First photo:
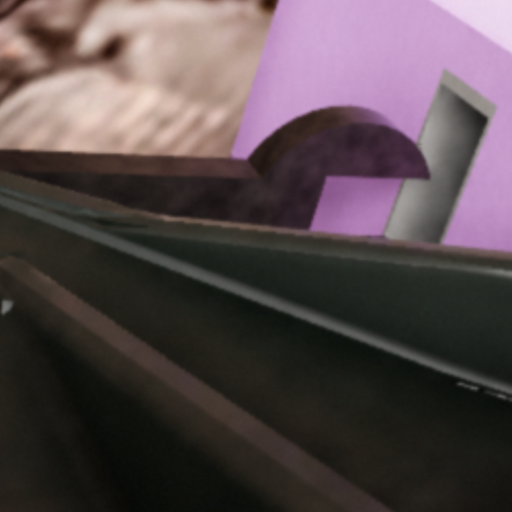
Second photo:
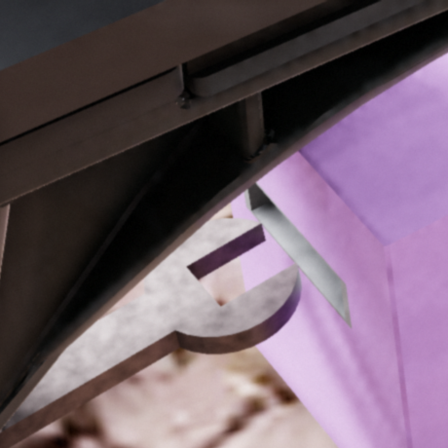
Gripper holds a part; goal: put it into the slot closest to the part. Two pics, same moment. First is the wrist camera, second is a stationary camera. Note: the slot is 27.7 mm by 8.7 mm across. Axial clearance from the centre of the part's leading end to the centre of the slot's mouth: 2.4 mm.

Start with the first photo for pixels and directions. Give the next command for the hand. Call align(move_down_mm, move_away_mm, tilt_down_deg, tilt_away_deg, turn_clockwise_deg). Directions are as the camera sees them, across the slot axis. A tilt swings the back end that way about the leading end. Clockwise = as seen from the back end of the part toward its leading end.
align(-0.1, 0.0, 1, -4, 0)
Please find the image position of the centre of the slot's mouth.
(423, 207)
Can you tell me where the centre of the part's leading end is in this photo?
(407, 208)
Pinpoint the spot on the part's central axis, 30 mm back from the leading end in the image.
(162, 204)
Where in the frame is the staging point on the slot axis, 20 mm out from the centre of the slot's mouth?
(275, 207)
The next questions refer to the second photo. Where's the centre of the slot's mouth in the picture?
(294, 244)
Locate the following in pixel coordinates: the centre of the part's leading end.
(281, 251)
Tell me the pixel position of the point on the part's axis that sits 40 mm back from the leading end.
(50, 385)
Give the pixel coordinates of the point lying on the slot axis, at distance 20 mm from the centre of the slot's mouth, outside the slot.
(178, 303)
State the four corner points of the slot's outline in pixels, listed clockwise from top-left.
(244, 170), (340, 279), (345, 320), (251, 210)
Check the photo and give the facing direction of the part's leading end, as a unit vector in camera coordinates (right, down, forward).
[0.84, -0.49, 0.25]
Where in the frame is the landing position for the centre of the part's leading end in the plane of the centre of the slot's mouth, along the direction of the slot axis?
(294, 244)
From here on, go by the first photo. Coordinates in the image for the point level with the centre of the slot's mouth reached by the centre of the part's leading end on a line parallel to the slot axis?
(423, 208)
